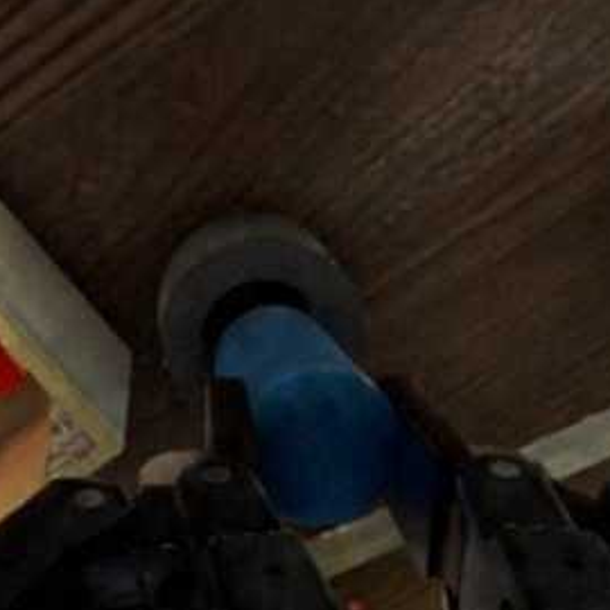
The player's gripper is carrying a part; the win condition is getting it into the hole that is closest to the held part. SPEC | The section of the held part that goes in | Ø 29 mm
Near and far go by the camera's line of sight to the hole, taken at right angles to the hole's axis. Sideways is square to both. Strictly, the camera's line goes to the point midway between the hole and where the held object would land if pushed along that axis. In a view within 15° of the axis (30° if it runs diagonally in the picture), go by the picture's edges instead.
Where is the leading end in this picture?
[272, 363]
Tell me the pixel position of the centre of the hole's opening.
[262, 339]
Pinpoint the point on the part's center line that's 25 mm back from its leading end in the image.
[289, 392]
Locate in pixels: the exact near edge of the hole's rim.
[242, 283]
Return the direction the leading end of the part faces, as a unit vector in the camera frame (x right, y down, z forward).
[-0.03, -0.23, 0.97]
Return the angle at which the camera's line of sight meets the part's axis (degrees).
17
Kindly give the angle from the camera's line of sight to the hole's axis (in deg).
20
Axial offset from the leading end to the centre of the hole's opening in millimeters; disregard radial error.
1.6 mm
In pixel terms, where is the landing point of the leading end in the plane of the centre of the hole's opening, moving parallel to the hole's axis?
[271, 360]
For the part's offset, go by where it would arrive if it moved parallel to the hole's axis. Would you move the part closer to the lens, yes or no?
Yes
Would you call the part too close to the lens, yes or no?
No
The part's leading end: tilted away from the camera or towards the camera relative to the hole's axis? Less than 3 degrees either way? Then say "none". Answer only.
away
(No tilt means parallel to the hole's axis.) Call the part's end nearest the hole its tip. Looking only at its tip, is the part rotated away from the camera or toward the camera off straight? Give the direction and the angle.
Away from the camera, 5°
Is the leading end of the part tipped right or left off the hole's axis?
left
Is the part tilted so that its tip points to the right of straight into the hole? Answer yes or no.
no
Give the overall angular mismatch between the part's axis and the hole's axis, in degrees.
5
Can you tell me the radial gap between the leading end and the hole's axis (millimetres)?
6.2
